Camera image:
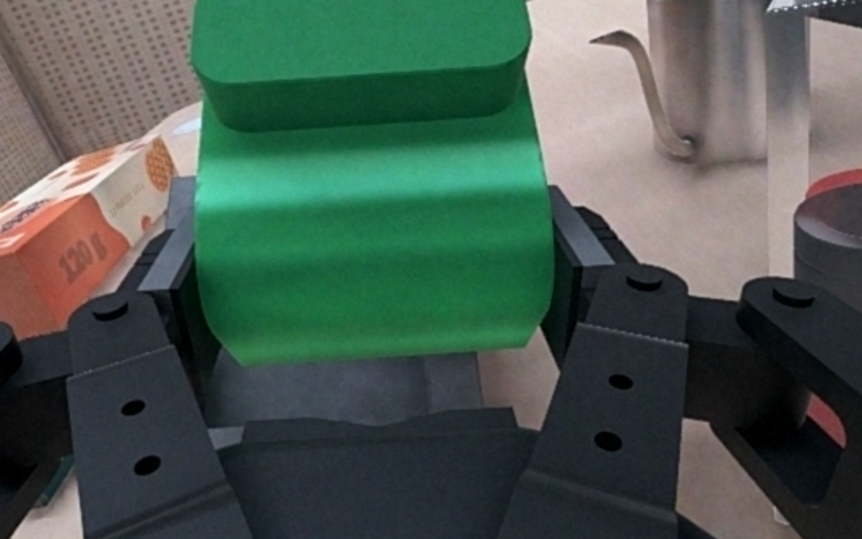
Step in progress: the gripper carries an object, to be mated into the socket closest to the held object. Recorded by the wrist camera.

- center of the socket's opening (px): (311, 309)
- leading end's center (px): (375, 229)
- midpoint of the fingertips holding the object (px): (376, 238)
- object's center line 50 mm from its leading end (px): (363, 90)
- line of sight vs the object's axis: 28°
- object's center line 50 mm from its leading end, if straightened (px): (370, 77)
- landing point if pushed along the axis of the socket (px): (378, 293)
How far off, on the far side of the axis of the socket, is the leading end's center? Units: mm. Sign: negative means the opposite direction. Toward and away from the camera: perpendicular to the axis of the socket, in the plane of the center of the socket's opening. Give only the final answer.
+2
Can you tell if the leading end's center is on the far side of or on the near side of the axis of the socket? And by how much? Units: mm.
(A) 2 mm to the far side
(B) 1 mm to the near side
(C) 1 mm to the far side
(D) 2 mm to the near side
A
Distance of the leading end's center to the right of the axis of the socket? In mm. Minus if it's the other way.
+20
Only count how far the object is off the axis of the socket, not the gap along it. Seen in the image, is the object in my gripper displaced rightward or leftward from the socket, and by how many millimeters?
Rightward, 20 mm
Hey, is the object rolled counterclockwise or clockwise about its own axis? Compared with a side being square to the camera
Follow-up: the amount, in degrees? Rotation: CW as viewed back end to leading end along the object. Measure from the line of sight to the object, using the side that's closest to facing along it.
clockwise, 2°
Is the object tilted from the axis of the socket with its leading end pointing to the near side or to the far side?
far side
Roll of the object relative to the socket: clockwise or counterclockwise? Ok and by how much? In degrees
0°
